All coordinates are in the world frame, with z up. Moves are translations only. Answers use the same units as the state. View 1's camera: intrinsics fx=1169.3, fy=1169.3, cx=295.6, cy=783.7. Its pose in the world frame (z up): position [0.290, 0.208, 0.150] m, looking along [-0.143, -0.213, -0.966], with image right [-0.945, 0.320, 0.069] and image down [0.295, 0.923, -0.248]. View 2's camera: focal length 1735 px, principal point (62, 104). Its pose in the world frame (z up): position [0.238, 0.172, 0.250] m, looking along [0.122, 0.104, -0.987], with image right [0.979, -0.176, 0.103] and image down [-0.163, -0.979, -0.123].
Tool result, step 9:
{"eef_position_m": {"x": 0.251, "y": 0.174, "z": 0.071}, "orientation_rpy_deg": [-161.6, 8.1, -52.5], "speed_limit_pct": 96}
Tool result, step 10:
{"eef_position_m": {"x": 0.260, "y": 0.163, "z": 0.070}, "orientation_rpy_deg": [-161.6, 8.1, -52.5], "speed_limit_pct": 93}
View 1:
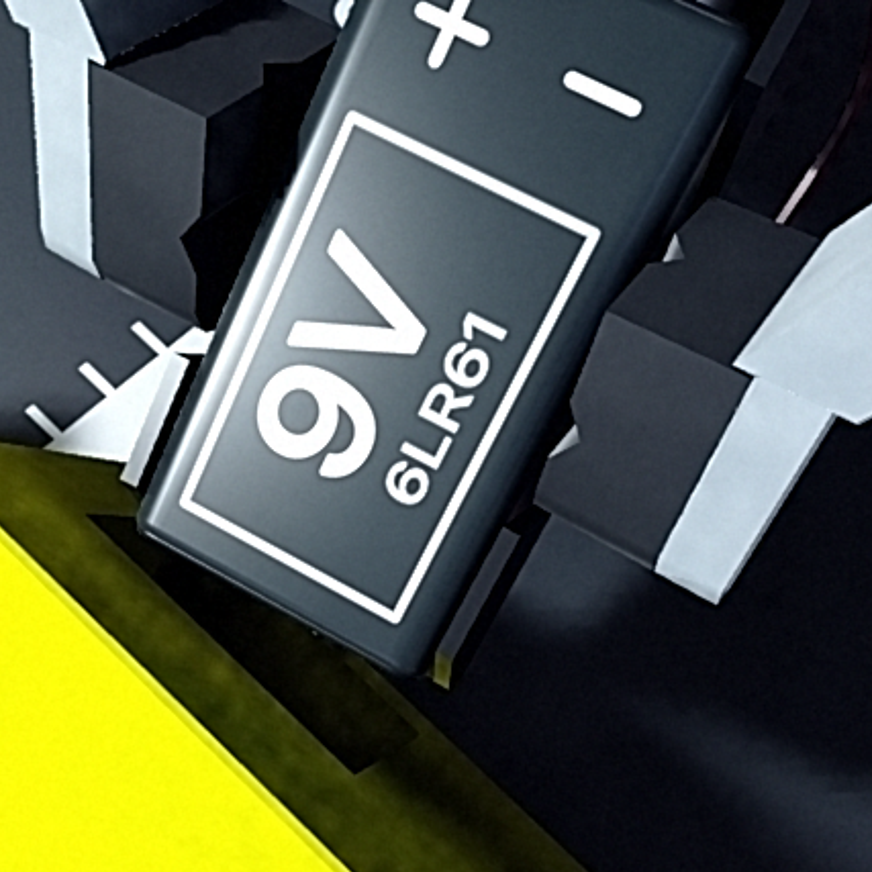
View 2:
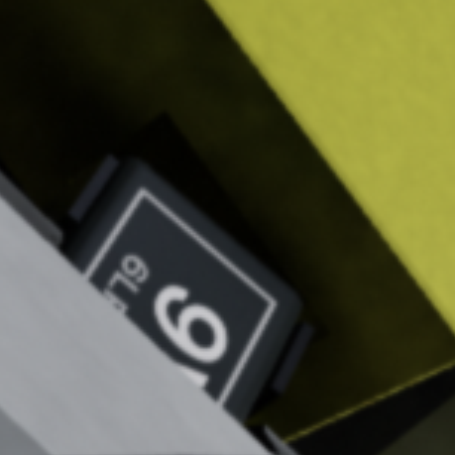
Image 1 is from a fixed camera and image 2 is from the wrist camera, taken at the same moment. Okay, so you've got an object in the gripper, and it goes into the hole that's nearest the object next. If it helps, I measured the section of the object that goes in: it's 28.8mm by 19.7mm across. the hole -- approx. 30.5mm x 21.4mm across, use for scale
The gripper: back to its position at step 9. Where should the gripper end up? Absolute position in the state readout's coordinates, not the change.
{"x": 0.251, "y": 0.174, "z": 0.071}
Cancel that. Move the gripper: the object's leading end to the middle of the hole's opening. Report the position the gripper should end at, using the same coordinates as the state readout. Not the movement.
{"x": 0.262, "y": 0.163, "z": 0.065}
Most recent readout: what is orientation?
[-161.6, 8.1, -52.5]
